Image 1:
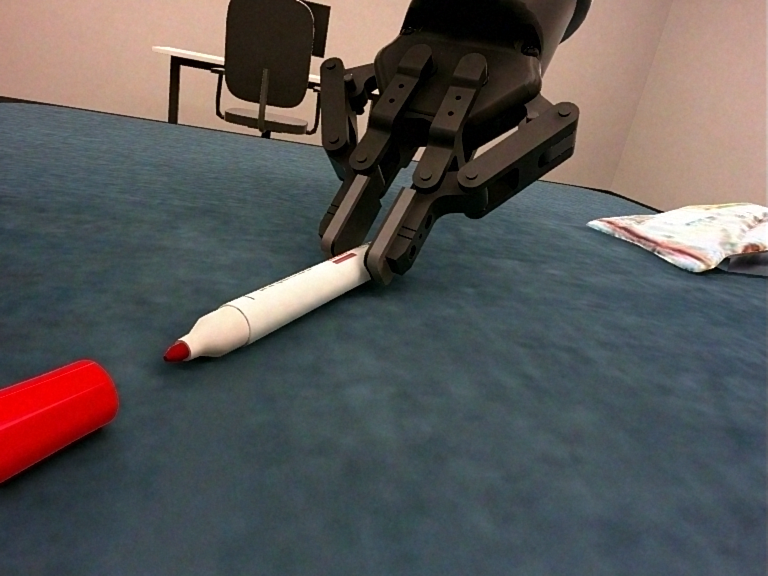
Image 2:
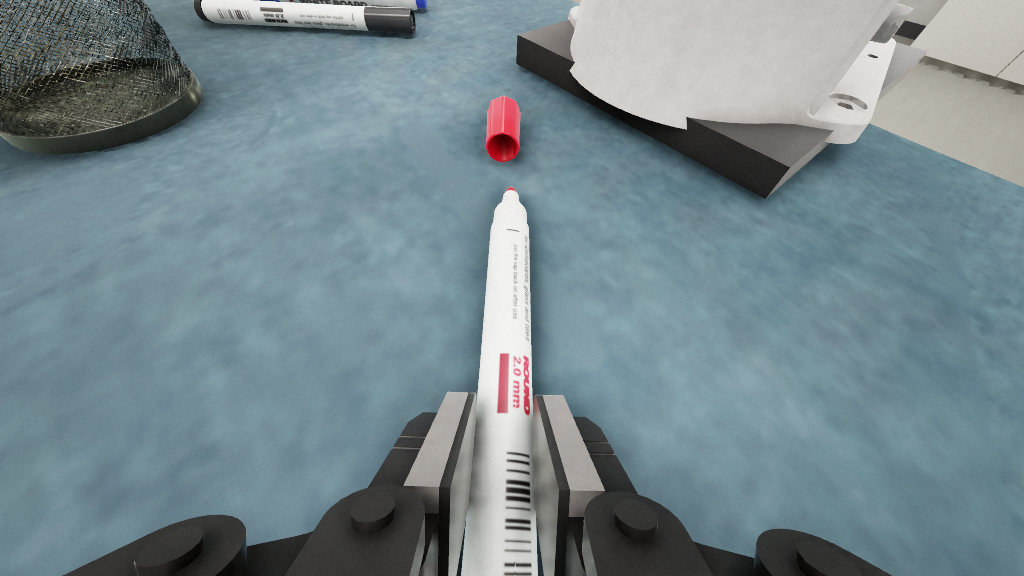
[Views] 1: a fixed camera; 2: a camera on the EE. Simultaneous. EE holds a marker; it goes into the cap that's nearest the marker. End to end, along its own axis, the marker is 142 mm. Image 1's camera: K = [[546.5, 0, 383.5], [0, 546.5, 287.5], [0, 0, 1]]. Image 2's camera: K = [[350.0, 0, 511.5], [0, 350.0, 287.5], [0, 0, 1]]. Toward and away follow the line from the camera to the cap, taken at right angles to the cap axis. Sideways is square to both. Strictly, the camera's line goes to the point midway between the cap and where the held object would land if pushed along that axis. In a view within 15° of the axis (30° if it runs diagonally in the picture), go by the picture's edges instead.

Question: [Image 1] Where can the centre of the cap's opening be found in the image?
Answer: [95, 391]

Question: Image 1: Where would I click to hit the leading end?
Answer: [165, 358]

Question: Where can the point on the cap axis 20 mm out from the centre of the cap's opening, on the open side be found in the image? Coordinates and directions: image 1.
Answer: [164, 359]

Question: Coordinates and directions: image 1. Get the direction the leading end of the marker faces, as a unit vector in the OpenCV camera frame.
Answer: [-0.46, 0.27, -0.85]

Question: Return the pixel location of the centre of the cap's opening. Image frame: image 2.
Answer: [502, 147]

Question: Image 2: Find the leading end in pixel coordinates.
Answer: [511, 187]

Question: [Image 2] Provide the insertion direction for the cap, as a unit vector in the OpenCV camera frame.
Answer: [0.01, -0.81, 0.59]

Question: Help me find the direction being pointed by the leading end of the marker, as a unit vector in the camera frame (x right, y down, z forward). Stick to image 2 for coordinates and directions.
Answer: [0.02, -0.79, 0.62]

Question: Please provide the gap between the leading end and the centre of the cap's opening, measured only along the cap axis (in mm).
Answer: 24.4 mm

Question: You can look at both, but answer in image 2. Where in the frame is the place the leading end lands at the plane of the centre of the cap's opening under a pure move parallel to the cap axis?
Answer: [511, 154]

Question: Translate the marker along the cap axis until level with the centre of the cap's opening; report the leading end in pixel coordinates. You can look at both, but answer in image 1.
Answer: [82, 396]

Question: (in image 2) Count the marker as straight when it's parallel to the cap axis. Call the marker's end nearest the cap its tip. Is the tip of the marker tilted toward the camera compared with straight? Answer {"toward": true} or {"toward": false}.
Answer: {"toward": false}

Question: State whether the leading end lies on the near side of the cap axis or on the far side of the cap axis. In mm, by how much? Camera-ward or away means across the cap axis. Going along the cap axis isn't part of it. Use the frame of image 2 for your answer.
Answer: far side, 3.3 mm

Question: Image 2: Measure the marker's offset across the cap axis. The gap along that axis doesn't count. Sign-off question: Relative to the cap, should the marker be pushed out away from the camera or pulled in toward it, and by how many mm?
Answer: In toward the camera, 3.3 mm

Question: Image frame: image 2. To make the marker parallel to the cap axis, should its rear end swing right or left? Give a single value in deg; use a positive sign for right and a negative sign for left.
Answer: 1

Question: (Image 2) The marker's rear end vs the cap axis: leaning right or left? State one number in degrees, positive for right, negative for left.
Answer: -1

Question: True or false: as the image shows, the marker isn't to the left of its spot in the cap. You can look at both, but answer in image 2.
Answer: True

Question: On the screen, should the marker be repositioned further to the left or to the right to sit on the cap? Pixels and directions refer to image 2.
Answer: It should be repositioned further to the left.

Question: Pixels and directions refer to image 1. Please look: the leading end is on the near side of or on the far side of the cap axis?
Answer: far side

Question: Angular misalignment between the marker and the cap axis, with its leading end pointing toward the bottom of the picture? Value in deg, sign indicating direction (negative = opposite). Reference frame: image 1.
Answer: 1
